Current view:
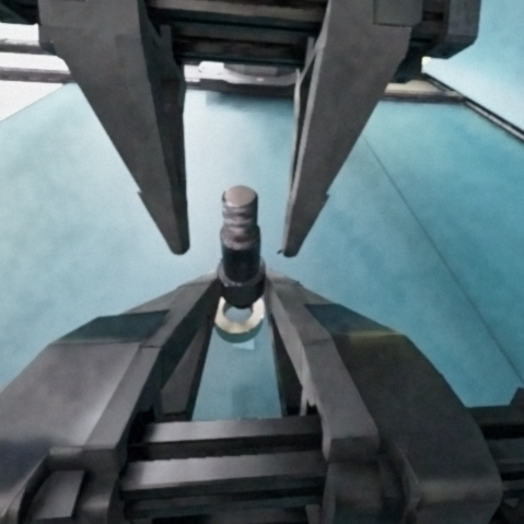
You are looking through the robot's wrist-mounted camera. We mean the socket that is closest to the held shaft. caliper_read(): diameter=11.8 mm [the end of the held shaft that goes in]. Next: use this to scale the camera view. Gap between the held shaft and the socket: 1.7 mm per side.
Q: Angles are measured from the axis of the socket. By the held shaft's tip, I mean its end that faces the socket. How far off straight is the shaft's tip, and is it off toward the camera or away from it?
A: 5.2°, away from the camera

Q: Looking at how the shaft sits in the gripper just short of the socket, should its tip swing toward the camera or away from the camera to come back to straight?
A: Its tip should swing 5.2° toward the camera.

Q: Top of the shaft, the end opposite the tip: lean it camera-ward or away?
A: Away

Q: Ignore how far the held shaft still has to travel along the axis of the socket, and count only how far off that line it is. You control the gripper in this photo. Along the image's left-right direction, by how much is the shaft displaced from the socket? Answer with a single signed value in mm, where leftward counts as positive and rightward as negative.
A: -2 mm

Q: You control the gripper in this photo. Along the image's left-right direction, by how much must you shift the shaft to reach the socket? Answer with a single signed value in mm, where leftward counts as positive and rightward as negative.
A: +2 mm
